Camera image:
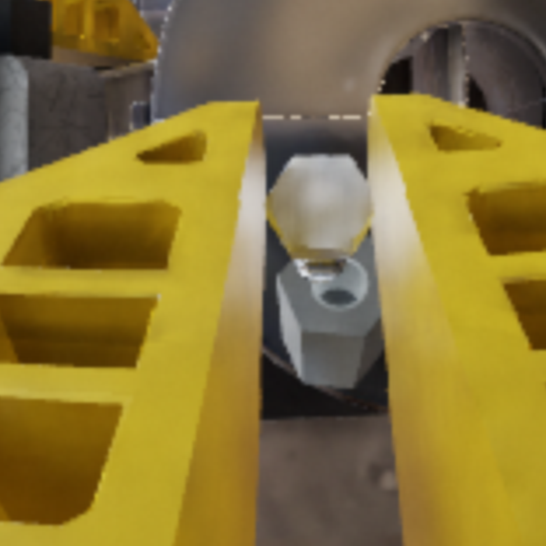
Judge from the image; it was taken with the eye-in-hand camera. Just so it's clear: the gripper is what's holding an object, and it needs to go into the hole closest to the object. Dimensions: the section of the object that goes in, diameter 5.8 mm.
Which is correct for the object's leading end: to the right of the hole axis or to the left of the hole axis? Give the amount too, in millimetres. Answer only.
left, 2.6 mm

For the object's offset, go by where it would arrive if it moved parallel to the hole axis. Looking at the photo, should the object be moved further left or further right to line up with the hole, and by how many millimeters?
Further right, 2.6 mm

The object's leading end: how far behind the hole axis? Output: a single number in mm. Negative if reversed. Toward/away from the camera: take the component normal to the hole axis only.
-2.4

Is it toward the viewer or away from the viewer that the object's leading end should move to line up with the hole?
away

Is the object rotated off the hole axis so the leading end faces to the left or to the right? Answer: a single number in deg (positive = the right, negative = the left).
0

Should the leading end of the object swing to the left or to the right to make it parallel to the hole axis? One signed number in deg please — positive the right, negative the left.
0

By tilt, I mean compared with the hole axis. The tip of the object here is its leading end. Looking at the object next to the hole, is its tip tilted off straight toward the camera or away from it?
Its tip is tilted off away from the camera.

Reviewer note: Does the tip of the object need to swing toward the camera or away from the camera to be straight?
The tip needs to swing 3° toward the camera.

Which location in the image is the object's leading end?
(320, 261)

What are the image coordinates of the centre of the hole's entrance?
(339, 283)

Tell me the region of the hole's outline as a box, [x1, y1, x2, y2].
[314, 260, 364, 306]

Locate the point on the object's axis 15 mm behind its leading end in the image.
(321, 226)

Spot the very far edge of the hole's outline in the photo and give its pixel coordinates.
(341, 260)

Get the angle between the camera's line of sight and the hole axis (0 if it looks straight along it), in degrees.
16°

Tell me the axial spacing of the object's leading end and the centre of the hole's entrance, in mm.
17.4 mm

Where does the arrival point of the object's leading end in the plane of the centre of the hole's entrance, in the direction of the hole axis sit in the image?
(319, 299)
